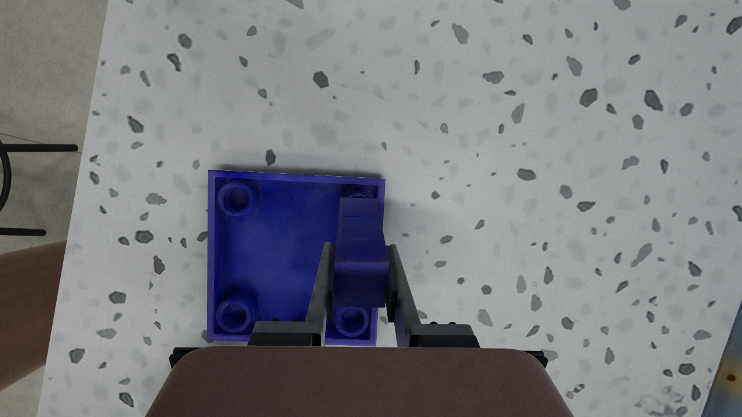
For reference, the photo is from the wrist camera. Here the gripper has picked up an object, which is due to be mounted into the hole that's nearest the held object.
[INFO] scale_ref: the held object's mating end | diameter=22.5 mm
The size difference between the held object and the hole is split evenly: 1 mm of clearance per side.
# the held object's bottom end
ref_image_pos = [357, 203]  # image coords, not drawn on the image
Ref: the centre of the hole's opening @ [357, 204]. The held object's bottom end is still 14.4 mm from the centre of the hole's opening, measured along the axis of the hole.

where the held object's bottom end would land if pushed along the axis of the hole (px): [357, 202]
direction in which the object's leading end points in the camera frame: [-0.05, -0.38, 0.92]

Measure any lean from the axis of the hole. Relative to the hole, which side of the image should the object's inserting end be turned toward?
Right

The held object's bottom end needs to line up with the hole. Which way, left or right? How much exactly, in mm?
0 mm
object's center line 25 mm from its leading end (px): [357, 214]
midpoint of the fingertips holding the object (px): [359, 258]
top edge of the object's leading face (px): [357, 192]

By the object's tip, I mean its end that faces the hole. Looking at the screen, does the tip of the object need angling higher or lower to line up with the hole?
Lower

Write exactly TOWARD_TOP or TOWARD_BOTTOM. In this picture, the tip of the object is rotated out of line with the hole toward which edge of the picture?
TOWARD_TOP

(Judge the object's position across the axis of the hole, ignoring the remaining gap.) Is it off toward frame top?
Yes

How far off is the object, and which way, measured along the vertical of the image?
2 mm toward the top
